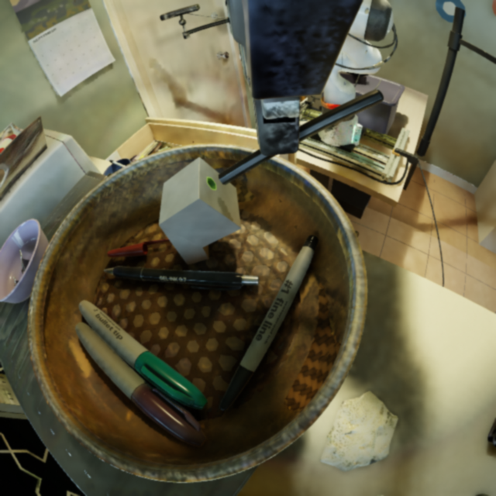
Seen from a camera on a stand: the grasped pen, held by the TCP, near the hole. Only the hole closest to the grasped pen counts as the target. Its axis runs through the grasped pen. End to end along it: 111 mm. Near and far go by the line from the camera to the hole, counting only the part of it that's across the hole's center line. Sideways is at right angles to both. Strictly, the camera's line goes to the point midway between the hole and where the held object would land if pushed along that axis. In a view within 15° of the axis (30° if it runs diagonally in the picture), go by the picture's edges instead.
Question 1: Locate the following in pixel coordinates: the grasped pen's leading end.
(222, 179)
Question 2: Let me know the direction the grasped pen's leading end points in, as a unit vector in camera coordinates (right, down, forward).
[-0.82, 0.38, 0.43]
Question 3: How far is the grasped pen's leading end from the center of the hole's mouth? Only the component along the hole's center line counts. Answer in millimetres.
8 mm
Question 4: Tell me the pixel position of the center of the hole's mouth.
(211, 183)
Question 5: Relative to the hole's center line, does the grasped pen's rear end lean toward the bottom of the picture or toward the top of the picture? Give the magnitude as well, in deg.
up, 1°
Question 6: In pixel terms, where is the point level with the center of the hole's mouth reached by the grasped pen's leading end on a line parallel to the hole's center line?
(212, 185)
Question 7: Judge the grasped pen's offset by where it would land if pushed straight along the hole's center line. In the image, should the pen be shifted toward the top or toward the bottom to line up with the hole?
Toward the top
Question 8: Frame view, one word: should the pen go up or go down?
up
